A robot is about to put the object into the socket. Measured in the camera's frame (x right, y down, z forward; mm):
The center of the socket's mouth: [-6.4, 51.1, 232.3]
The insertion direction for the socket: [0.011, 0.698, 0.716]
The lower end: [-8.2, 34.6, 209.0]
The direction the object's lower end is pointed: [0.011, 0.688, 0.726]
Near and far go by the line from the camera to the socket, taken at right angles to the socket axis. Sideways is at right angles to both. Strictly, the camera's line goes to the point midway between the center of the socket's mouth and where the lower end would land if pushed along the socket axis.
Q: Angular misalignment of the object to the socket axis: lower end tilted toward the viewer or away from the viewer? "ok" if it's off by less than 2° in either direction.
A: ok
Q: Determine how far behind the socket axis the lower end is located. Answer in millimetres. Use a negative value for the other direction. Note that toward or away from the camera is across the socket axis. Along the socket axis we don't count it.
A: -4.4
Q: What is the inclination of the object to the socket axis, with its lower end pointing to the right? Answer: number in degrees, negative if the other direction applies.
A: 0
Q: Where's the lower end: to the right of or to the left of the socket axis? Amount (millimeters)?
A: 1.8 mm left
